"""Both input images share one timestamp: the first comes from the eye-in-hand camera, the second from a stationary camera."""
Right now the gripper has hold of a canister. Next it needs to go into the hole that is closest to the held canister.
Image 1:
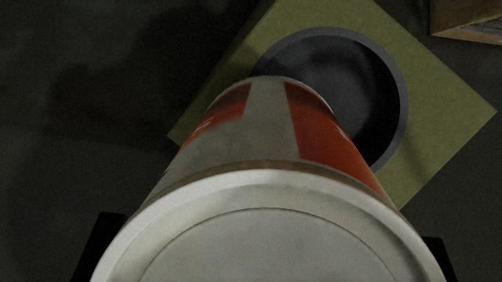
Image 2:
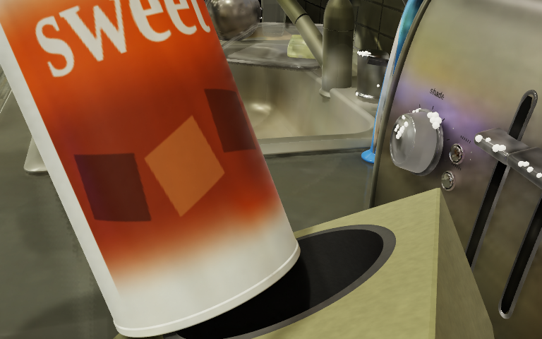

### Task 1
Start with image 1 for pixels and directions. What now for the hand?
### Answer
Move the canister 28.6 mm right and 19.0 mm up in the image. Then slide it straight in.
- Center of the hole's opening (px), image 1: (324, 111)
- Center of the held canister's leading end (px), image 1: (268, 146)
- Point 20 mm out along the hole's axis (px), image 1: (326, 118)
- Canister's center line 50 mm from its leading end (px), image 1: (268, 172)
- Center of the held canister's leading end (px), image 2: (209, 283)
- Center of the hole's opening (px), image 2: (277, 277)
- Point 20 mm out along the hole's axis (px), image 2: (255, 226)
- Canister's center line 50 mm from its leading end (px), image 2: (161, 165)
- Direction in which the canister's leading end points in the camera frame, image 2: [0.35, 0.93, 0.13]
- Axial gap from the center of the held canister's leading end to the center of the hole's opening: 1.8 mm
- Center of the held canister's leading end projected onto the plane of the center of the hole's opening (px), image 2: (211, 287)
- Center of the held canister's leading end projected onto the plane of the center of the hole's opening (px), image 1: (268, 145)
